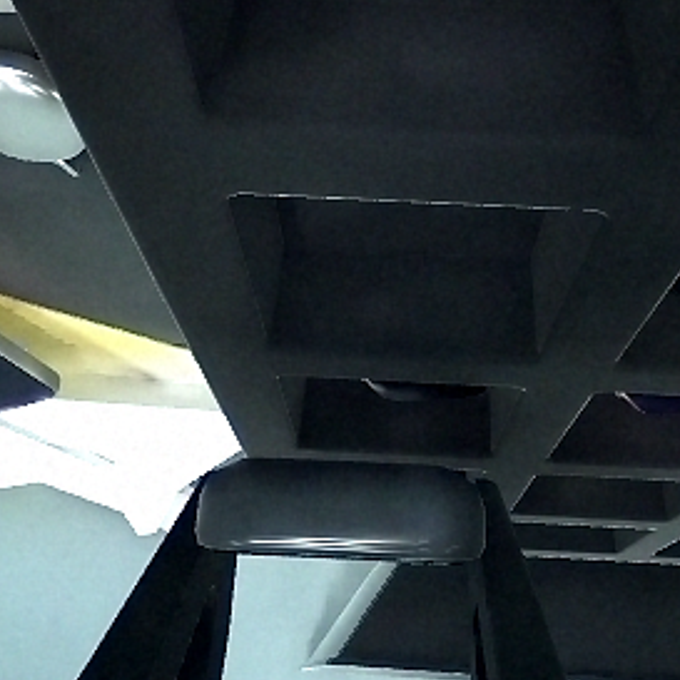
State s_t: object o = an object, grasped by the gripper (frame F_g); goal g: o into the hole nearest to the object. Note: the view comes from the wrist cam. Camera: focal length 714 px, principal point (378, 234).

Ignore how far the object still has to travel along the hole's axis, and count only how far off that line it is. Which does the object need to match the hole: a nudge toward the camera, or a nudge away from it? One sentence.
It needs a nudge away from the camera.

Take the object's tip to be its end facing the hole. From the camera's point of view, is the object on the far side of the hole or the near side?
The near side

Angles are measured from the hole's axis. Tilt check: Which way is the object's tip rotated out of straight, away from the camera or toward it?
The tip is rotated 10° toward the camera.

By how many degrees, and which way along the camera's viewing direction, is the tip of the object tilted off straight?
10° toward the camera

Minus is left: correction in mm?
8 mm

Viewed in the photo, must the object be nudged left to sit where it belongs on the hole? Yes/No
No

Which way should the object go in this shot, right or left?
It should go right.
